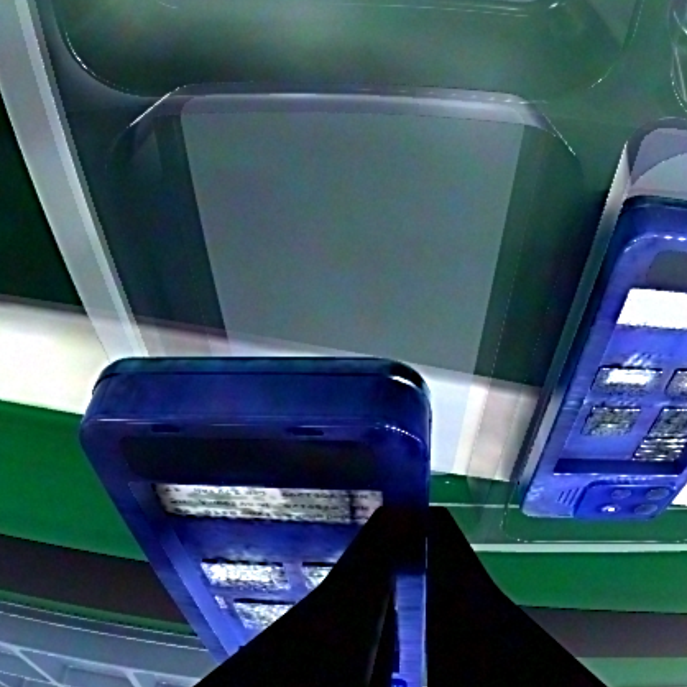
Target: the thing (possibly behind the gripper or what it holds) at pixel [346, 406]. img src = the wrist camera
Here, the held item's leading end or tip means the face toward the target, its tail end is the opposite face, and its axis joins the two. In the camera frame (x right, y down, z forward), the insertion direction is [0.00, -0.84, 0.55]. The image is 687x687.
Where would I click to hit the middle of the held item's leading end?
(315, 565)
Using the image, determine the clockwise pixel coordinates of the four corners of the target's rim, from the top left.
(85, 123), (603, 135), (475, 540), (235, 531)
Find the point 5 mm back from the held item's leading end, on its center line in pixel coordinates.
(312, 584)
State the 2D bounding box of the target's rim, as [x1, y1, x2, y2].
[85, 123, 603, 540]
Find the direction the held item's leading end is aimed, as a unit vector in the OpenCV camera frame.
[0.00, -0.75, 0.66]
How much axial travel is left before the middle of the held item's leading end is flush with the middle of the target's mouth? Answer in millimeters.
37.5 mm
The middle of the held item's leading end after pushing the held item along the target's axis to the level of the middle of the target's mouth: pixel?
(327, 424)
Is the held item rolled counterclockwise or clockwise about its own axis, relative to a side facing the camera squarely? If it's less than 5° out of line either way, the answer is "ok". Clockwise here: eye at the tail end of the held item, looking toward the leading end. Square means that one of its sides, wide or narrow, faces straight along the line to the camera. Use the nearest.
counterclockwise
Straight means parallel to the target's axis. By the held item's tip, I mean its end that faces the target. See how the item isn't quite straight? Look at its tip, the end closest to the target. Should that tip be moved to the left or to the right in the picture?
Left
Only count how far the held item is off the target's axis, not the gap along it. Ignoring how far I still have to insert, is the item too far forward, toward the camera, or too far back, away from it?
It's too far back.
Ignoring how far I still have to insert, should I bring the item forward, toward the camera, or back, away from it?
I should bring it forward.
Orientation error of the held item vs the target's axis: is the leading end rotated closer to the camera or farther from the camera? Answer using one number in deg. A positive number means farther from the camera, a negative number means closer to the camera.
8
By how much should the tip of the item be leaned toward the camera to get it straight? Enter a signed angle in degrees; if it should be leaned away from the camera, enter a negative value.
8°
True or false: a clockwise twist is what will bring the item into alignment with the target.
True
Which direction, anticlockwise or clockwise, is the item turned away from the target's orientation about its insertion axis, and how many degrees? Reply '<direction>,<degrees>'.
anticlockwise,3
